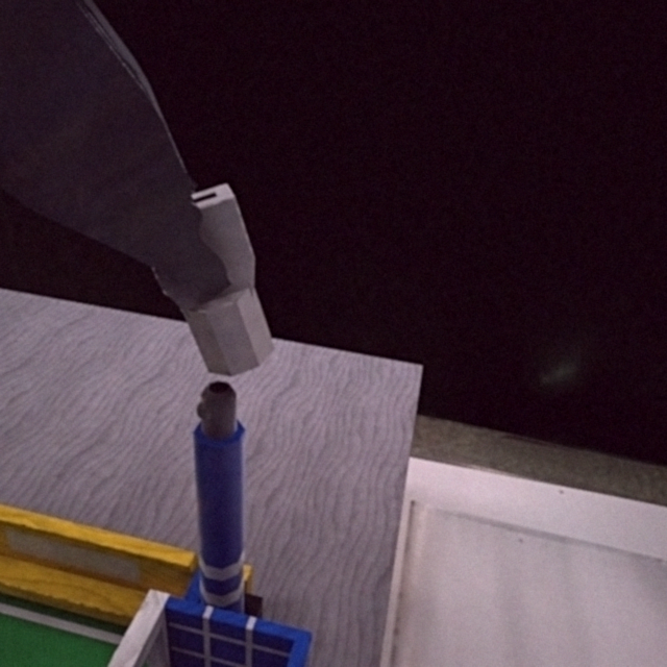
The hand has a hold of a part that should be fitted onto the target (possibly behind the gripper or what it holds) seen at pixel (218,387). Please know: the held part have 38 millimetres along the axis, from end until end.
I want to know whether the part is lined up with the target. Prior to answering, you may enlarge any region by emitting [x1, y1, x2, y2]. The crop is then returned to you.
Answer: [150, 250, 320, 420]
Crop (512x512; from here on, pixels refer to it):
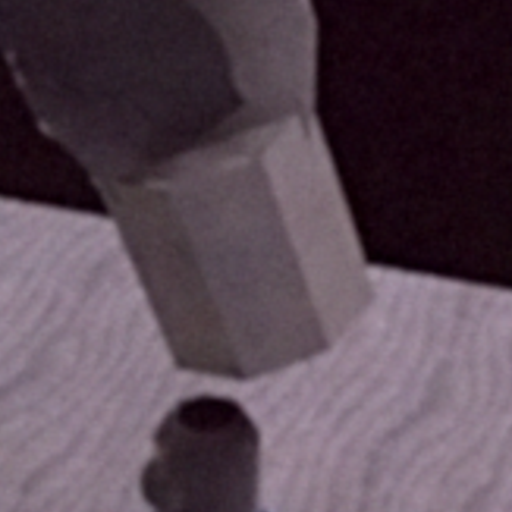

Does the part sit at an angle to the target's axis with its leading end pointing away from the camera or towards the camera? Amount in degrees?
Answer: Away, 2°

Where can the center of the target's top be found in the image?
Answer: (206, 414)

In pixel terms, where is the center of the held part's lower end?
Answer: (270, 312)

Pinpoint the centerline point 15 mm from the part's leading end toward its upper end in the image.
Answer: (209, 153)

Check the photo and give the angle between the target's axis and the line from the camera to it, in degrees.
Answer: 54°

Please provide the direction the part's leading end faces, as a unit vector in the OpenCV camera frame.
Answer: [0.21, 0.80, 0.57]

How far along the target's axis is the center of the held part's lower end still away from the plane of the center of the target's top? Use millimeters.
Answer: 8.8 mm

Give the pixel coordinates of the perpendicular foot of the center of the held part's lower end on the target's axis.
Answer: (204, 321)

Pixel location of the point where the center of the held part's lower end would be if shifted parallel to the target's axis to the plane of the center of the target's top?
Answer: (269, 404)

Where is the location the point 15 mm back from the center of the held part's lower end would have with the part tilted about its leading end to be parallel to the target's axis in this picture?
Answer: (270, 141)

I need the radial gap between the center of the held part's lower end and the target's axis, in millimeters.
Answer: 5.1 mm
